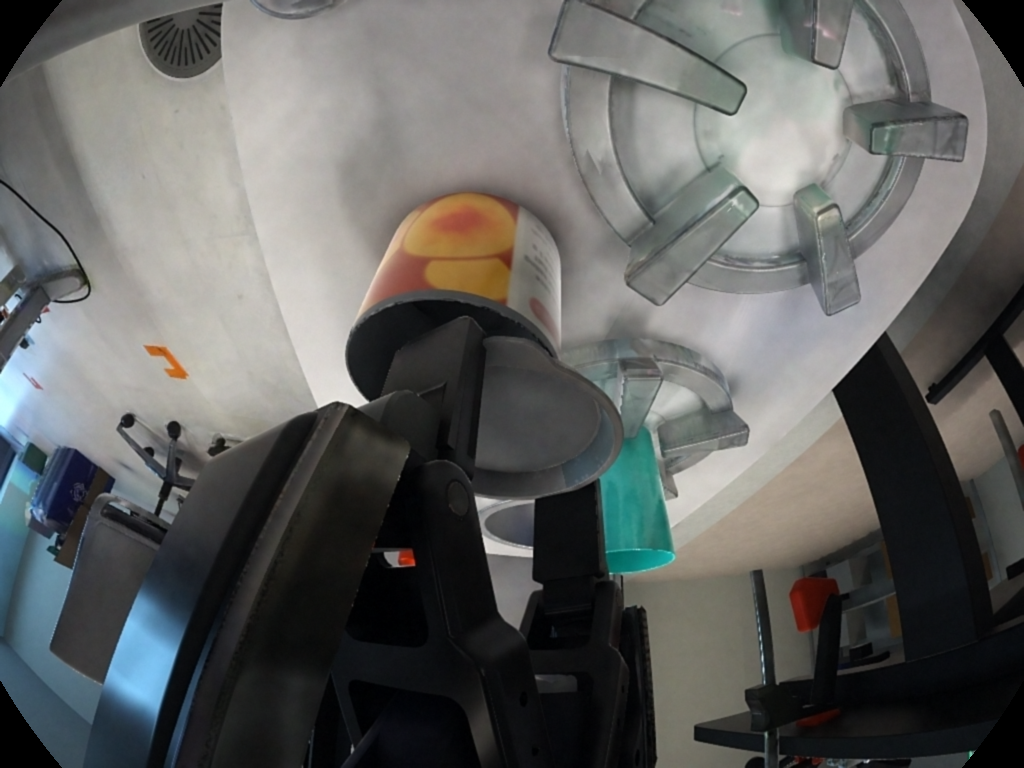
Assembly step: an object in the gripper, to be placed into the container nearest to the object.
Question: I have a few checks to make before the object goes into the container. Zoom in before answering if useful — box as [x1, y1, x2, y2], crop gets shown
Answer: [220, 180, 710, 670]
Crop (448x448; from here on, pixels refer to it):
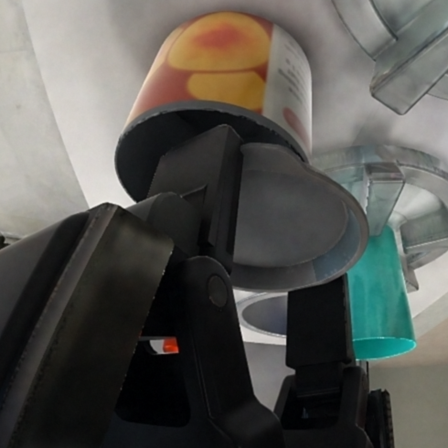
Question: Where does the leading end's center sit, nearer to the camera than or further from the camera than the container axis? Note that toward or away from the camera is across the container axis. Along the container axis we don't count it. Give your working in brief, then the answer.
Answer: Leading end at [260, 219], container at [209, 185]
Gap along the axis ≈ 6.4 mm
Pushed straight in, it lands at [261, 202]
Its miss has a component of 10.0 px further from the camera
Scale that way ≈ 1.89 px/mm
Offset = 10.0 / 1.89 = 5.3 mm
So: further
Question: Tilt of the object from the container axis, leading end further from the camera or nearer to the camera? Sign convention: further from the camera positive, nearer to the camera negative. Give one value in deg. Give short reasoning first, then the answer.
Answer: If it were straight, the object would be seen about 57° from end-on
It's seen about 52° from end-on
Its tail end leans 57 - 52 = 5° nearer to the camera, so its leading end points further from the camera
So: +5
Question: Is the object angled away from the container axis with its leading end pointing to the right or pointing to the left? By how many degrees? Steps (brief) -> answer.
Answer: Leading end at [260, 219]
10 mm back along its center line: [257, 245]
If it were straight, that would be at [257, 246]
The difference has a component of 0.5 px to the left
At about 3.35 px/mm, that's 0.5 / 3.35 = 0.1 mm
Its tail end leans asin(0.1 / 10) = 1° that way, so its leading end points to the right
So: right, 1°
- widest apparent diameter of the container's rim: 192 px
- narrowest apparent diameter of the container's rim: 120 px
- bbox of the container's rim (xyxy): [117, 110, 307, 235]
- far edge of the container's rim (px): [208, 234]
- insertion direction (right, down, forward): [0.06, -0.78, 0.62]
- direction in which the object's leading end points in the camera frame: [0.06, -0.73, 0.68]
